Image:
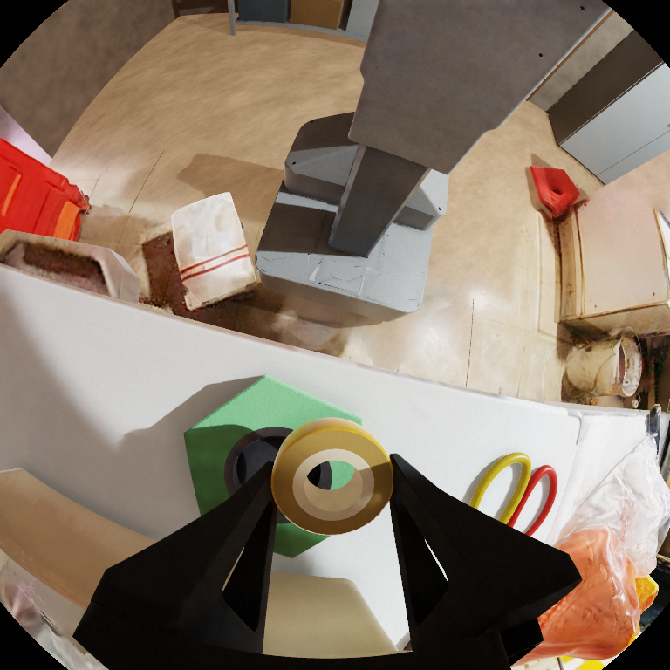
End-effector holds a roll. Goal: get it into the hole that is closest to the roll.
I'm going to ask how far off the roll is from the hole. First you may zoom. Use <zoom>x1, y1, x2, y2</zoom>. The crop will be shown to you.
<zoom>150, 290, 460, 600</zoom>
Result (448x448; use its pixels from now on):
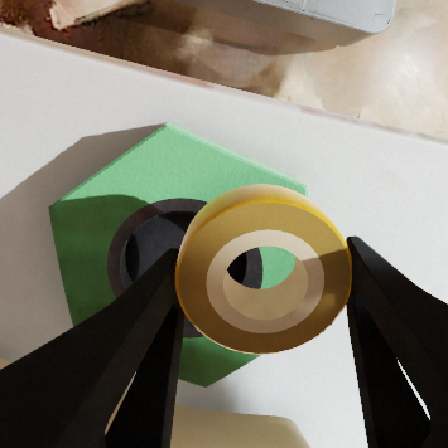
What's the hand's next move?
Tilt the roll's tail end 3° to the right, pivoting on its leading end. Move the roll 0.023 m to the left and 0.014 m away from the viewer. Then push it straight in.
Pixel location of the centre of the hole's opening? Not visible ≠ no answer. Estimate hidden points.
(184, 272)
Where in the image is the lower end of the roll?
(260, 257)
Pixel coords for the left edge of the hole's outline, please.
(120, 274)
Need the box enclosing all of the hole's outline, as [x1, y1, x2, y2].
[120, 210, 250, 327]
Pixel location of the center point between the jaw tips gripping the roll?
(263, 261)
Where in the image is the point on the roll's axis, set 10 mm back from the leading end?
(263, 270)
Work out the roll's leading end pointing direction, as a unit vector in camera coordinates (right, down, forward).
[-0.09, 0.08, 0.99]
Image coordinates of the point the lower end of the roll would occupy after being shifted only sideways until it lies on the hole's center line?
(180, 307)
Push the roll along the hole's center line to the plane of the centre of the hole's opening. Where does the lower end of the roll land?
(250, 230)
